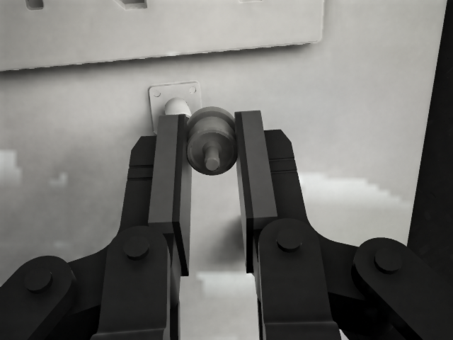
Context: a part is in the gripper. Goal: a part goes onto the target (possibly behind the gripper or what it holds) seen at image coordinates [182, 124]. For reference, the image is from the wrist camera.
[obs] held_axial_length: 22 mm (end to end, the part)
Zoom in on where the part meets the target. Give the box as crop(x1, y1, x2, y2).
crop(150, 60, 280, 190)
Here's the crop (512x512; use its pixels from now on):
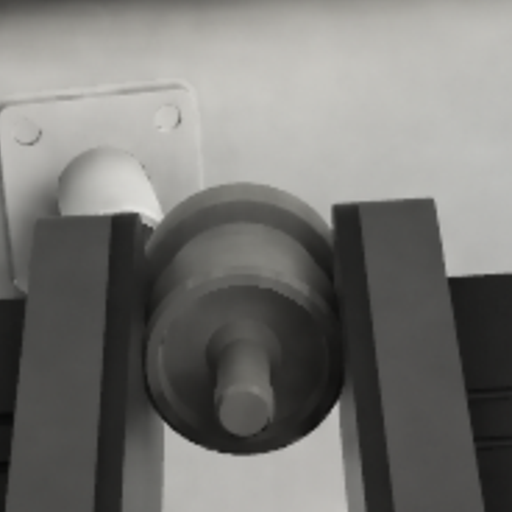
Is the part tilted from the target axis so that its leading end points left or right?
Right
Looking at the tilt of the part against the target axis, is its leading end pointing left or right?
Right
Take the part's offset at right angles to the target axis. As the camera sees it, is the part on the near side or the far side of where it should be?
the near side
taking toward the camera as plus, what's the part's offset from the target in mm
+3.3 mm
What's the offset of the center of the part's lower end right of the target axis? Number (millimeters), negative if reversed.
7.6
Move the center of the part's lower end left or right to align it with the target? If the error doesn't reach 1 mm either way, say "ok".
Left
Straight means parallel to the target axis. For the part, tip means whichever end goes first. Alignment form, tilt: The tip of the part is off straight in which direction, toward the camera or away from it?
The tip is off straight by 4° away from the camera.
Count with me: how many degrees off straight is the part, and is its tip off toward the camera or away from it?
4 degrees, away from the camera.
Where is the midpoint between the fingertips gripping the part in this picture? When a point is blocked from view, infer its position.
(244, 377)
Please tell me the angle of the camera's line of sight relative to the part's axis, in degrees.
22°
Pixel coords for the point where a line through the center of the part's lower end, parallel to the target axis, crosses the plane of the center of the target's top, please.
(197, 184)
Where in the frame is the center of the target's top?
(125, 255)
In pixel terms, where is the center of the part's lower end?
(243, 278)
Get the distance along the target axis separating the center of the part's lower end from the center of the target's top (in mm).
20.1 mm
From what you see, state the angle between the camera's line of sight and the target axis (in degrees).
23°
